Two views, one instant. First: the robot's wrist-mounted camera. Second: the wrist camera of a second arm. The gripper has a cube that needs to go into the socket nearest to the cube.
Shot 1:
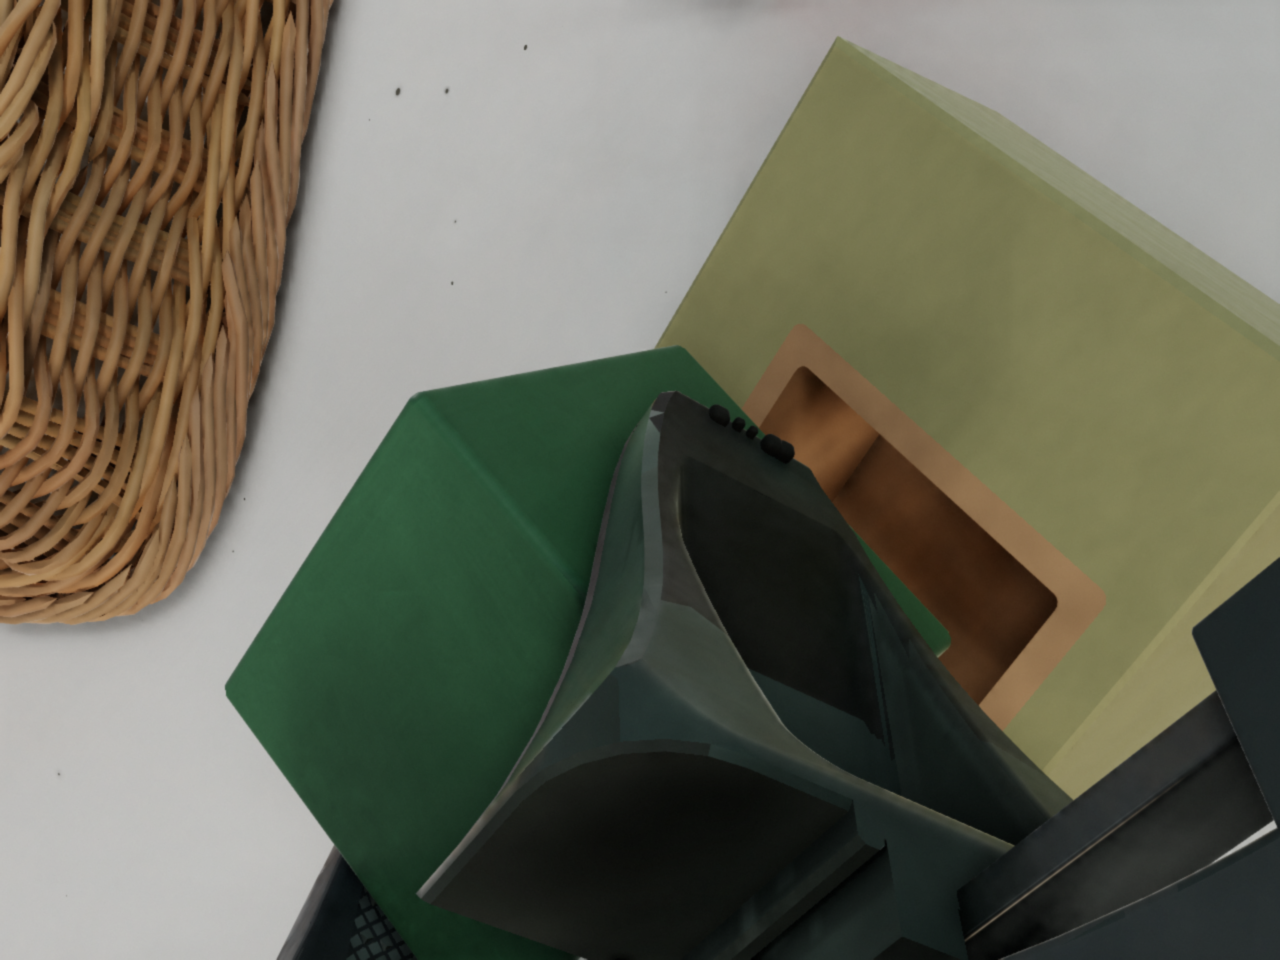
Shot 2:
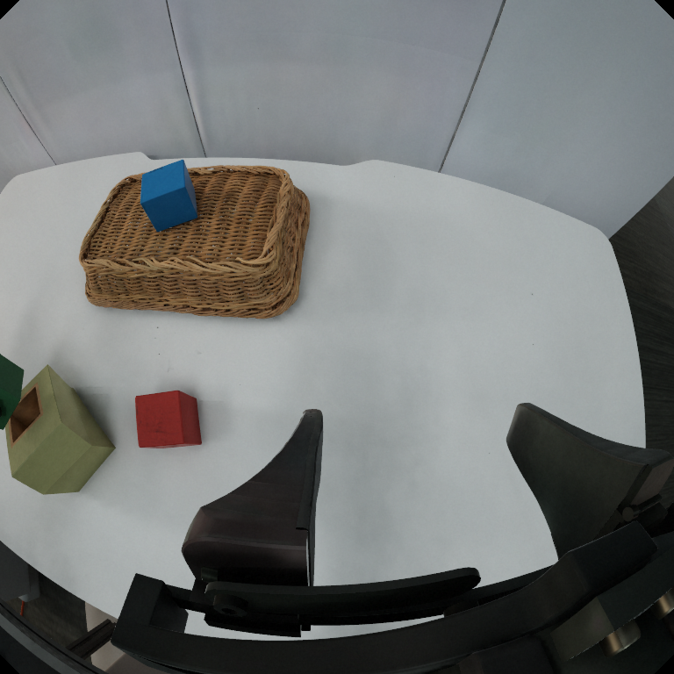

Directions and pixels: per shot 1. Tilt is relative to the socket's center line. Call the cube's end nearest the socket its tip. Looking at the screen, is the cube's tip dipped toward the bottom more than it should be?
No

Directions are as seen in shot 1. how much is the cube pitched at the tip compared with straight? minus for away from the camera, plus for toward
-7°

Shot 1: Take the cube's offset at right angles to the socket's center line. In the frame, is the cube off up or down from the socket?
up

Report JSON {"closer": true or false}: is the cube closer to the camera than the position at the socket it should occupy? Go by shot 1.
{"closer": false}

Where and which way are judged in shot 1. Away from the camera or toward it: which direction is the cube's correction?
Toward the camera.

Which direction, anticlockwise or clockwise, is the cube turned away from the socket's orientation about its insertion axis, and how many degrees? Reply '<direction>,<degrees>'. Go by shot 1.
clockwise,10

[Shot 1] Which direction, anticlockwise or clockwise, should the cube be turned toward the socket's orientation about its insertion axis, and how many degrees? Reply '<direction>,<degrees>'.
anticlockwise,10
